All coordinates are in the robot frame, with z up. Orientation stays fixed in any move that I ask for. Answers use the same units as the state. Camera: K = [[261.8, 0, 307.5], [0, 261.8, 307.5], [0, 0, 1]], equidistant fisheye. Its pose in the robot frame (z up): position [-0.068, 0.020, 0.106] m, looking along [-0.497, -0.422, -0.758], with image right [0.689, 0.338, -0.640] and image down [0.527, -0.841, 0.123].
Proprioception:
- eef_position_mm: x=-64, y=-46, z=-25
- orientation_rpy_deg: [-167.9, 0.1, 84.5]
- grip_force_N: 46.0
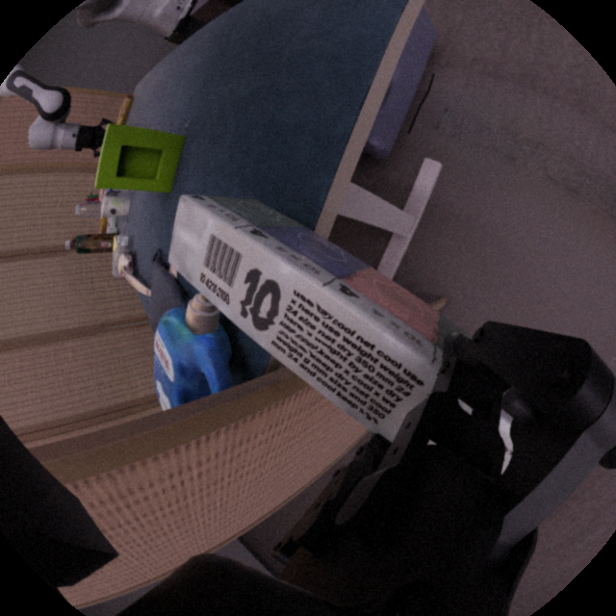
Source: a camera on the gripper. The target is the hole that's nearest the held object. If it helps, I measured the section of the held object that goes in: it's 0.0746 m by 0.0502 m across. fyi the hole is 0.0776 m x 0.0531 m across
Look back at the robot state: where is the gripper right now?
x=-64, y=-46, z=-25
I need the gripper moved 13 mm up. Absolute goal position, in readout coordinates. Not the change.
x=-64, y=-46, z=-12
